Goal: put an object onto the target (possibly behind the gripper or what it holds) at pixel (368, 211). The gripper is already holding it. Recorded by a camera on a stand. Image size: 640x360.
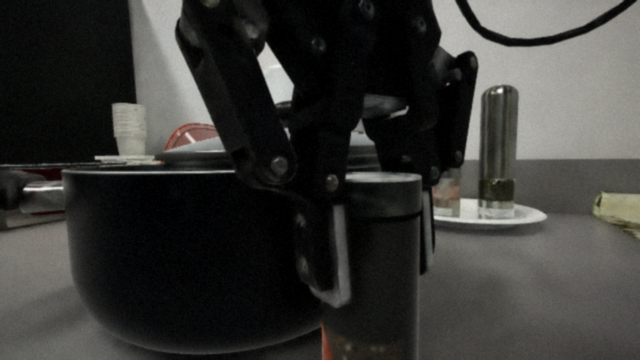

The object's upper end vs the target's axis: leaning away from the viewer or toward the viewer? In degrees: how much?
0°
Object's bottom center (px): [369, 206]
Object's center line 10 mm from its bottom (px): [369, 182]
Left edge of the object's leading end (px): [320, 205]
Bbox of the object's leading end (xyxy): [320, 198, 421, 216]
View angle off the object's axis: 80°
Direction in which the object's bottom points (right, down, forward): [0.01, 1.00, 0.08]
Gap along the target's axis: 2.2 mm
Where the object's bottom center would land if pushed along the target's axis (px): [369, 211]
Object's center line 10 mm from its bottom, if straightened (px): [369, 182]
